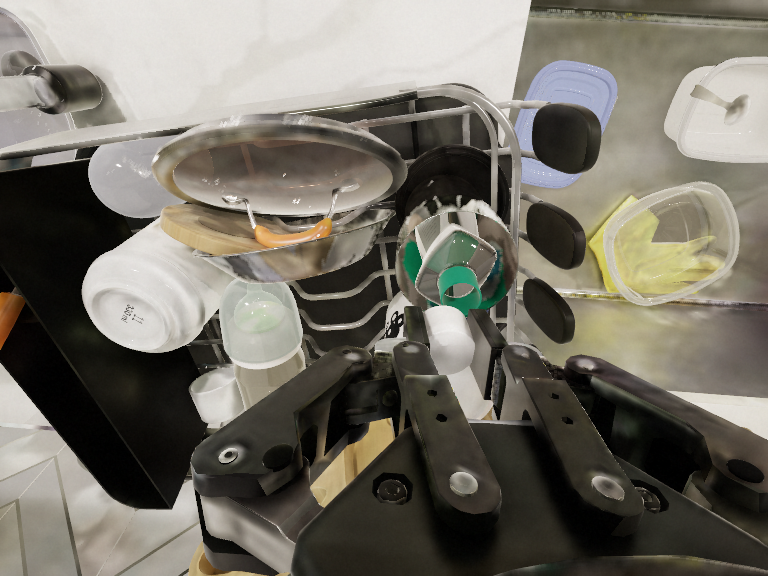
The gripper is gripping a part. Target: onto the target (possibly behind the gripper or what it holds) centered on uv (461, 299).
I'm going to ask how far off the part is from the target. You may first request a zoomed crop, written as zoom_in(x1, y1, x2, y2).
zoom_in(390, 210, 550, 370)
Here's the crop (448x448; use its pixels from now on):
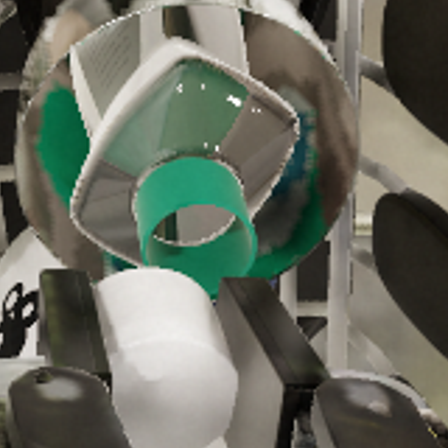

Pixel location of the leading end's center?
(142, 330)

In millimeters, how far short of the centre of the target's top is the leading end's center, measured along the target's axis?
24.5 mm

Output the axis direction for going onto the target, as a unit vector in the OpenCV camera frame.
[0.06, -0.51, 0.86]

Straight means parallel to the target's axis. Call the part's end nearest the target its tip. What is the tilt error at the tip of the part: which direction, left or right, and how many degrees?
Left, 4.7°

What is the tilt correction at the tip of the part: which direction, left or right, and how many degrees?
Right, 4.7°

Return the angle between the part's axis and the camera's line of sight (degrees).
36.4 degrees

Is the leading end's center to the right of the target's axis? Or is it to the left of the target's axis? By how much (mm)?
left, 11.2 mm

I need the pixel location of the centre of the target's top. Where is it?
(198, 249)

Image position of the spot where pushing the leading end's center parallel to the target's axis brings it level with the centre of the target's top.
(132, 246)

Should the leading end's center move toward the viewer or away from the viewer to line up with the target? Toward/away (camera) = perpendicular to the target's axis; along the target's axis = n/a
away

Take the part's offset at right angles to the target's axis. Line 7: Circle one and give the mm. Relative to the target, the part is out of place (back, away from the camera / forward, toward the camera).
Forward, toward the camera, 2.8 mm
